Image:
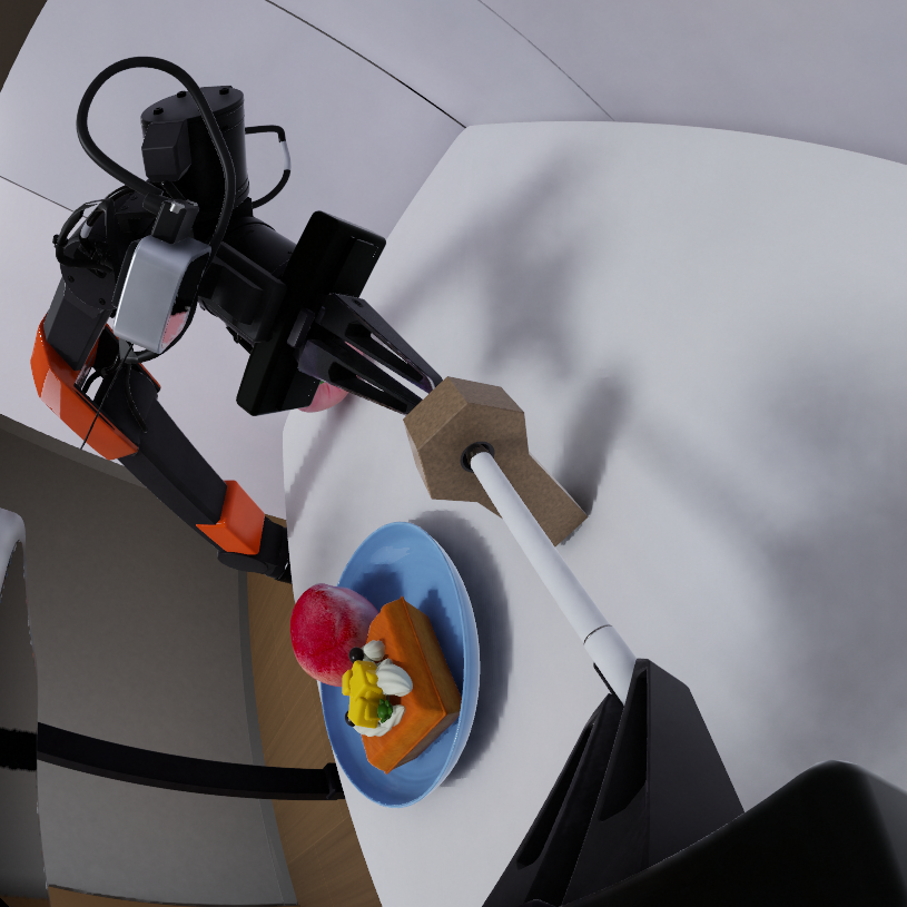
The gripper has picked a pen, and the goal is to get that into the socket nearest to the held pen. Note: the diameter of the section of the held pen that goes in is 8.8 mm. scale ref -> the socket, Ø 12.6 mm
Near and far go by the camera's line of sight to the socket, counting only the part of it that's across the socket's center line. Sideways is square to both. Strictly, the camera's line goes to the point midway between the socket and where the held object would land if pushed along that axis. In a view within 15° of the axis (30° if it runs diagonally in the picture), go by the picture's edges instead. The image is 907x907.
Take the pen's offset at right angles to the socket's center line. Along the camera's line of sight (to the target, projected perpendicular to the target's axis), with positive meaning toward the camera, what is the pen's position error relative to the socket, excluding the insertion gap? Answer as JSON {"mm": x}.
{"mm": 8}
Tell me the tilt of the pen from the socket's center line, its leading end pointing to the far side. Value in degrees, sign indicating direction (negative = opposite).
-1
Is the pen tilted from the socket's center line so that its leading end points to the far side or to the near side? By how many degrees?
1° to the near side
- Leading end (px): (472, 448)
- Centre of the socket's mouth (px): (477, 457)
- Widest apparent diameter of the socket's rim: 32 px
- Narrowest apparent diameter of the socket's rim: 24 px
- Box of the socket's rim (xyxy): [462, 443, 492, 470]
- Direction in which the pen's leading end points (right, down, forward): [-0.43, -0.49, 0.75]
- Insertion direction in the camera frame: [-0.44, -0.47, 0.77]
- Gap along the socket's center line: 3 mm
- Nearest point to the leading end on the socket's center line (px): (480, 461)
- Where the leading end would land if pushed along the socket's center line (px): (469, 444)
